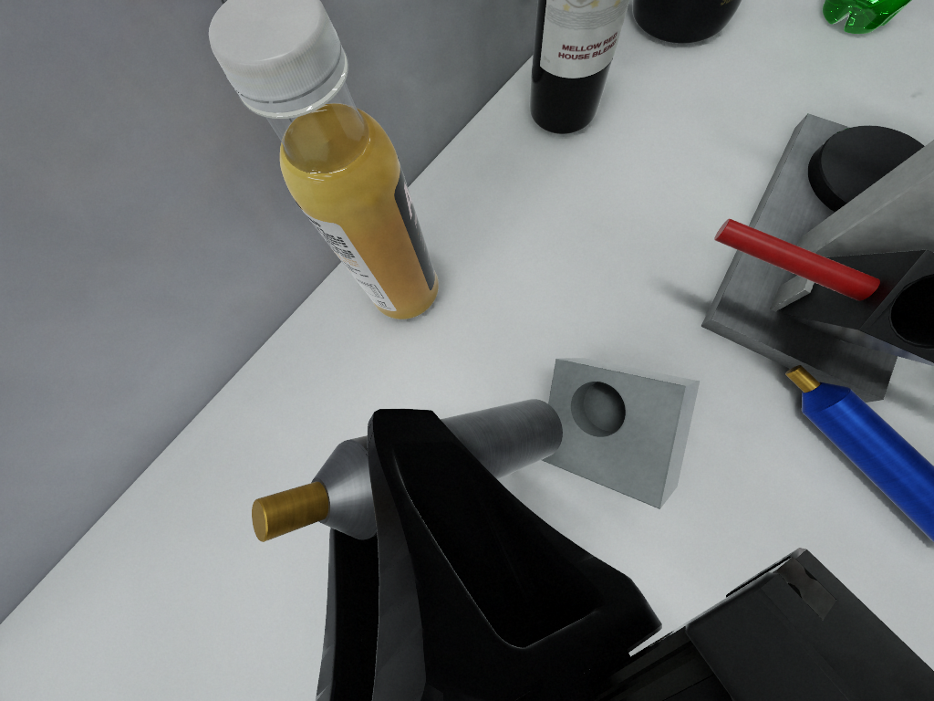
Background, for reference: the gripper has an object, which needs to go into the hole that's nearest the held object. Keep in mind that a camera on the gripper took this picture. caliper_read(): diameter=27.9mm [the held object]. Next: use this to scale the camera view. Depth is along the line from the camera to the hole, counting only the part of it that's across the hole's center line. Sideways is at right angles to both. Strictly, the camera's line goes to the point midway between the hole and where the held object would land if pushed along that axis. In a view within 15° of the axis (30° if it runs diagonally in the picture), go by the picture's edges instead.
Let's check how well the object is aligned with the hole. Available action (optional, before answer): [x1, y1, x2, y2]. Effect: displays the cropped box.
[430, 260, 690, 520]
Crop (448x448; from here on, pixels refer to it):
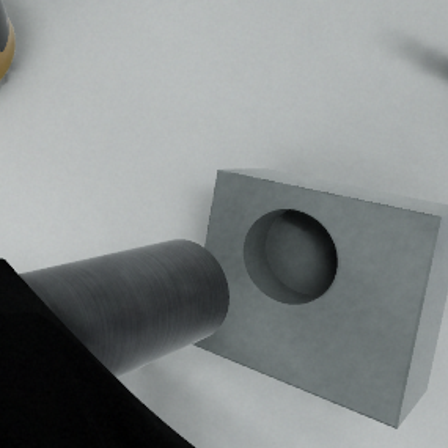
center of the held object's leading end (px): (186, 288)
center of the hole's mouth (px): (288, 256)
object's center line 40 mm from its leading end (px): (94, 318)
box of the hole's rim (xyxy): [243, 209, 337, 304]
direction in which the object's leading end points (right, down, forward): [0.68, -0.03, 0.74]
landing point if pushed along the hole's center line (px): (237, 272)
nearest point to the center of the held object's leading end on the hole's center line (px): (241, 270)
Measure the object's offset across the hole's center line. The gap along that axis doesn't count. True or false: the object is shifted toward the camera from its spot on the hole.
False
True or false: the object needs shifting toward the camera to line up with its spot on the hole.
True
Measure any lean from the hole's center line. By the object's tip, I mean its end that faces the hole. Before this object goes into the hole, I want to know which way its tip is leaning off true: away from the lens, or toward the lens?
Toward the lens
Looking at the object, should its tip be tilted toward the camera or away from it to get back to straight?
away
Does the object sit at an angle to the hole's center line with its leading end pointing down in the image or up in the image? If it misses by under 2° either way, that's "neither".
neither
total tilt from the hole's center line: 3°
